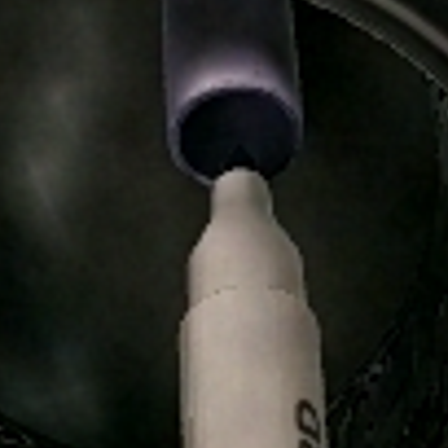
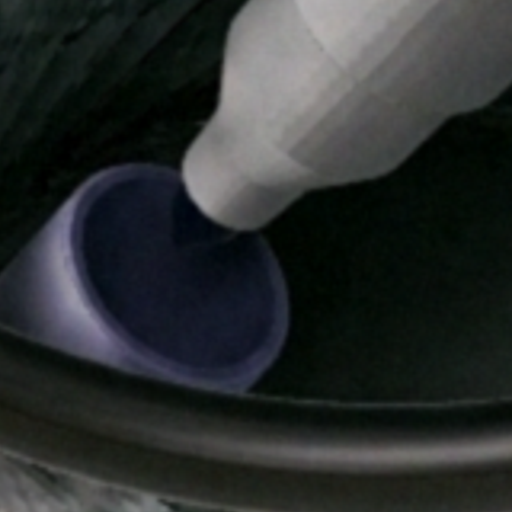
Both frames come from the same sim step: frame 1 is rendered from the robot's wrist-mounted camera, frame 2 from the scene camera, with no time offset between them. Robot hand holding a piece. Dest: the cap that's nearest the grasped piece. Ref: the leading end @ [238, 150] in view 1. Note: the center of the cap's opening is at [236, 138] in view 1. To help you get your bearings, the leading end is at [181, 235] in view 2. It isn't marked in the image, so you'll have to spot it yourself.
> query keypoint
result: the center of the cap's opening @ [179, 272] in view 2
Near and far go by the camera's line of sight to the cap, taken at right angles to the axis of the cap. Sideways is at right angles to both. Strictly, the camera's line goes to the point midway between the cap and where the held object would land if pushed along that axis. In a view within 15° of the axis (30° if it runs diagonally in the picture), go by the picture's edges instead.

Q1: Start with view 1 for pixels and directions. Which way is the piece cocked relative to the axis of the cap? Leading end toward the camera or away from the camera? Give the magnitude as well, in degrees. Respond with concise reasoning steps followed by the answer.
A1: If it were straight, the piece would be seen about 46° from end-on
It's seen about 44° from end-on
Its rear end leans 46 - 44 = 2° toward the camera, so its leading end points away from the camera
=> Away, 2°
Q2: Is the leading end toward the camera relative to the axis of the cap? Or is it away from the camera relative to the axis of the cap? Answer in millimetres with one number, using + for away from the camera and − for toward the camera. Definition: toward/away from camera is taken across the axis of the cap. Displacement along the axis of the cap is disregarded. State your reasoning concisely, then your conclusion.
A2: View 1: leading end at [238, 150], cap at [236, 138]
View 2: leading end at [181, 235], cap at [179, 272]
Let g be the gap along the axis, d the offset away from view 1's camera, and s the offset to the right in view 1
s ≈ 0.1 mm
In view 1 it looks 1.2 mm out along the axis: 0.71 g + 0.7 d = 1.2
In view 2 it looks -1.4 mm across the axis (right is positive): 0.72 d - 0.7 s = -1.4
Solving: g = 3.5 mm, d = -1.8 mm
=> -1.8
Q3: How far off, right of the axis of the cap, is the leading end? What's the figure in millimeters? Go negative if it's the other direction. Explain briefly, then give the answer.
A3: Leading end at [238, 150], cap at [236, 138]
Gap along the axis ≈ 3.5 mm
Pushed straight in, it lands at [236, 126]
Its miss has a component of 1.2 px right
Scale that way ≈ 8.57 px/mm
Offset = 1.2 / 8.57 = 0.1 mm
=> 0.1
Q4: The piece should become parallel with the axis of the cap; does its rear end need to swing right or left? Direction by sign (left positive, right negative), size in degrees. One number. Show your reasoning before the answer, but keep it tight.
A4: Leading end at [238, 150]
30 mm back along its center line: [250, 364]
If it were straight, that would be at [254, 368]
The difference has a component of 3.6 px left
At about 9.11 px/mm, that's 3.6 / 9.11 = 0.4 mm
Its rear end leans asin(0.4 / 30) = 1° that way, so its leading end points right
=> -1
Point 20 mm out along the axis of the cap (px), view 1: [246, 279]
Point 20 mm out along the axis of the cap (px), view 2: [349, 95]
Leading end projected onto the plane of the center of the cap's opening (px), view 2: [152, 265]
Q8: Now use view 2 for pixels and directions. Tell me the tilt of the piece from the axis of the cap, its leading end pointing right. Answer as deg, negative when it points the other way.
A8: 0
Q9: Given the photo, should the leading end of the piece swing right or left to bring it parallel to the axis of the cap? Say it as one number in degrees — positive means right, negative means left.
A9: 0
